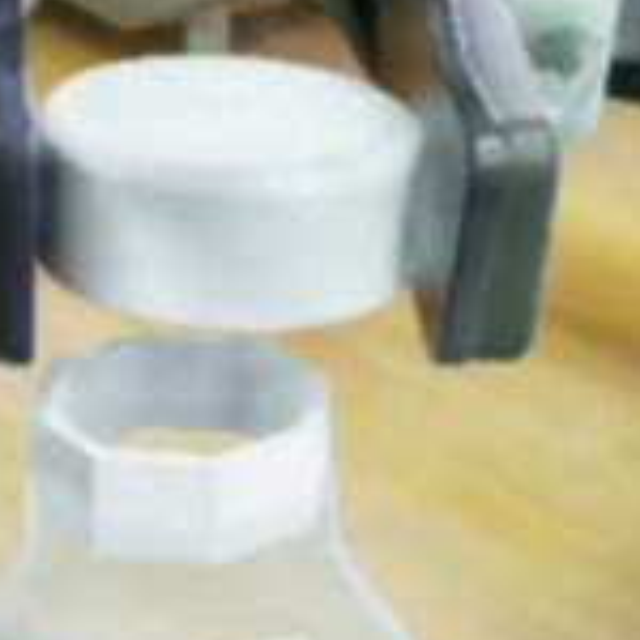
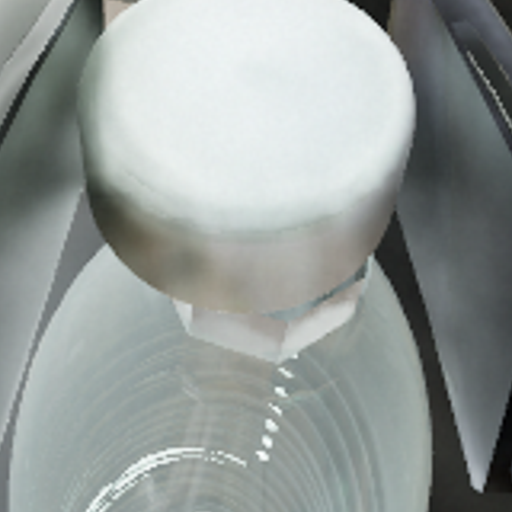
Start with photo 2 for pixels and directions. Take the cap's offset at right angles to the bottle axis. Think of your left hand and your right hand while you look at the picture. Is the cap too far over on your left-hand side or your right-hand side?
It's too far over on the left-hand side.
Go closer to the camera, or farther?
Farther.
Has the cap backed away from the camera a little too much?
No
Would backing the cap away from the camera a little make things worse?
No
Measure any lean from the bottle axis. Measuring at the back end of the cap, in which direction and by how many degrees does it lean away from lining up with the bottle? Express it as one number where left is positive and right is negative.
+3°
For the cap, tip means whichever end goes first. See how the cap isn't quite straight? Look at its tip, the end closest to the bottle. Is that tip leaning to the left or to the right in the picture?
Right
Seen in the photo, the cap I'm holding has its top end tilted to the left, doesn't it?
Yes
